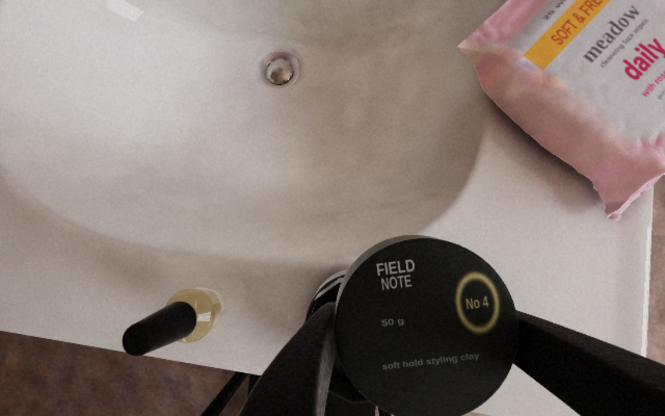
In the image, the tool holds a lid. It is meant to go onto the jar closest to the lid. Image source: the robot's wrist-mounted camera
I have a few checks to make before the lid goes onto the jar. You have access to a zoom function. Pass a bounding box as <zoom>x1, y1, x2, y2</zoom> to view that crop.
<zoom>230, 70, 560, 400</zoom>
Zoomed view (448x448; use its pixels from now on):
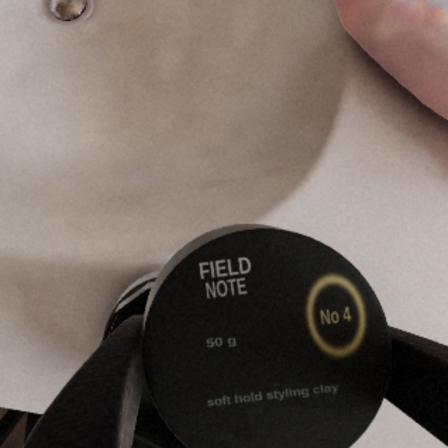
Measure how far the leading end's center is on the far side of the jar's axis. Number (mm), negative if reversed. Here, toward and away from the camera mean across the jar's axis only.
-13
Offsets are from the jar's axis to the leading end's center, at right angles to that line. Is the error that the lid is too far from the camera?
No
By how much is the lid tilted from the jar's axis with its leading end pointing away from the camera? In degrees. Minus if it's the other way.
-4
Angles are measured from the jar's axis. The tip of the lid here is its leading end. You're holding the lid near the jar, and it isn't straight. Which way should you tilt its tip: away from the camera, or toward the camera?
away
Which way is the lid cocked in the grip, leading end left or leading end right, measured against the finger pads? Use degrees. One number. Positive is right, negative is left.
0
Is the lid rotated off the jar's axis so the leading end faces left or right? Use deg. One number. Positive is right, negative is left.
-1
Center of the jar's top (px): (177, 367)
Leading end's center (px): (249, 329)
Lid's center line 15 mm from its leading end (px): (262, 347)
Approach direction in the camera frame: [0.07, 0.08, 0.99]
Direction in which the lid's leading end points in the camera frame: [0.03, 0.01, 1.00]
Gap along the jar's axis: 21 mm
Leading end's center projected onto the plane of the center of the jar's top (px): (237, 313)
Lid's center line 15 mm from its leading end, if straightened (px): (260, 343)
